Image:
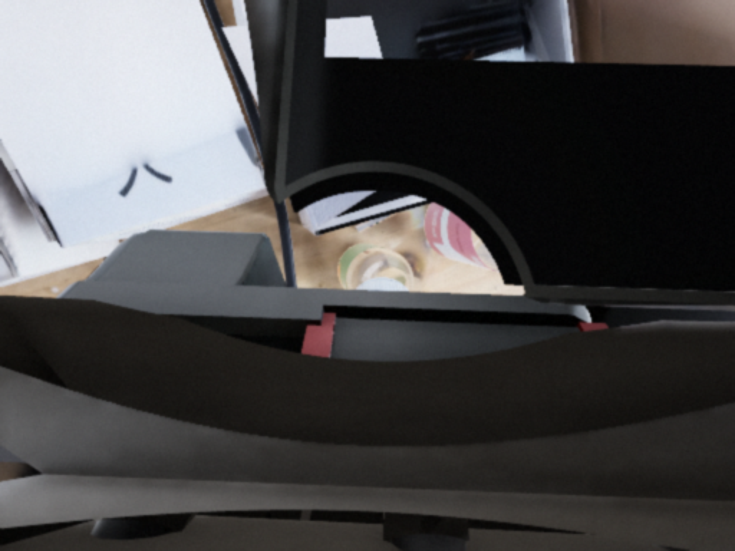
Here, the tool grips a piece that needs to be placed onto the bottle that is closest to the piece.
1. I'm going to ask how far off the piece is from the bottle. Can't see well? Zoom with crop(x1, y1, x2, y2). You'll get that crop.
crop(260, 190, 460, 390)
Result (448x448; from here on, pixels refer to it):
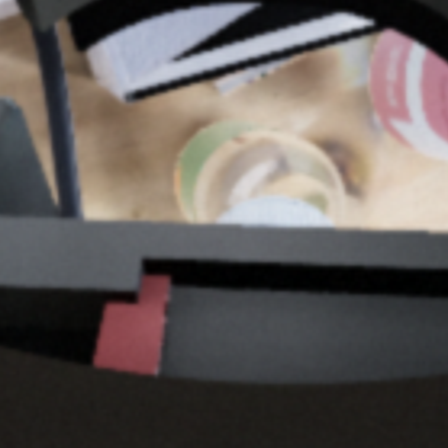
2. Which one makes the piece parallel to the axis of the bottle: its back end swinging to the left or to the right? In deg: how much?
Right, 16°
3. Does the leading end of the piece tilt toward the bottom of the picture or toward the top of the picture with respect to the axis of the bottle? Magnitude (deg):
Up, 2°
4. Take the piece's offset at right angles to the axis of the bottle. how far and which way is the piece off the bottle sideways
21.9 mm left
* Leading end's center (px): (273, 269)
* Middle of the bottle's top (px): (320, 235)
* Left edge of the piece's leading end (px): (197, 268)
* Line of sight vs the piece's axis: 18°
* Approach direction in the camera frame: [-0.25, -0.17, 0.95]
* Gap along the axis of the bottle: 30.0 mm
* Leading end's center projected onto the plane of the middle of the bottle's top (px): (237, 236)
